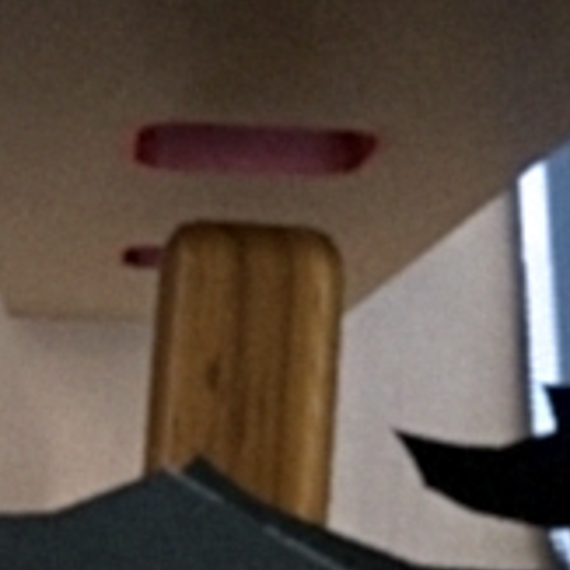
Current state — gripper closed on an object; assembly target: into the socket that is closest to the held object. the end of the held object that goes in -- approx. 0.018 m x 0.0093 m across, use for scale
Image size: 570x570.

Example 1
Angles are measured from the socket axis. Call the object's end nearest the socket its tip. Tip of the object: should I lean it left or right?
Left.
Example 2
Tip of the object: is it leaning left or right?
Right.
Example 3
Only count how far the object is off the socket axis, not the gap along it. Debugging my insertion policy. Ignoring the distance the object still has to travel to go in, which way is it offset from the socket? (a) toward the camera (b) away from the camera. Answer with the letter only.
b
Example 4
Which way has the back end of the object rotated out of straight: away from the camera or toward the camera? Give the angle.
Toward the camera, 2°
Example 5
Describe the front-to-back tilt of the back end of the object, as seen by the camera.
Leaning toward the camera
